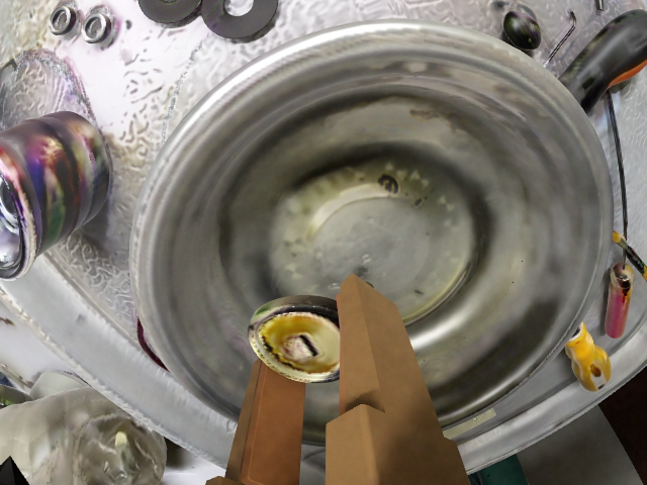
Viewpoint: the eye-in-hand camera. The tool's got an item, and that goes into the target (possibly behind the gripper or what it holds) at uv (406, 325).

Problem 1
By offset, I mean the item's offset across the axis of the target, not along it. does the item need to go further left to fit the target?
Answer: no

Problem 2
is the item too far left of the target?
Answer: yes

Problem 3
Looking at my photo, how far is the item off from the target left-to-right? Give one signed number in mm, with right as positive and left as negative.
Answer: -25.0 mm

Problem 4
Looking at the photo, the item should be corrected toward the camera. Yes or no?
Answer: No

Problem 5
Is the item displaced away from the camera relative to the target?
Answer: No

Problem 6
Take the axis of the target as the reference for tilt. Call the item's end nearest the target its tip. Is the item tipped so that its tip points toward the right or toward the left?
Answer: Its tip points toward the right.

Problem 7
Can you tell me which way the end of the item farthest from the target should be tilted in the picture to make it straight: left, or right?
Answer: Right

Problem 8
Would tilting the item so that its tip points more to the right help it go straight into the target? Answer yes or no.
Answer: no

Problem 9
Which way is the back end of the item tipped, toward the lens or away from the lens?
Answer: Toward the lens
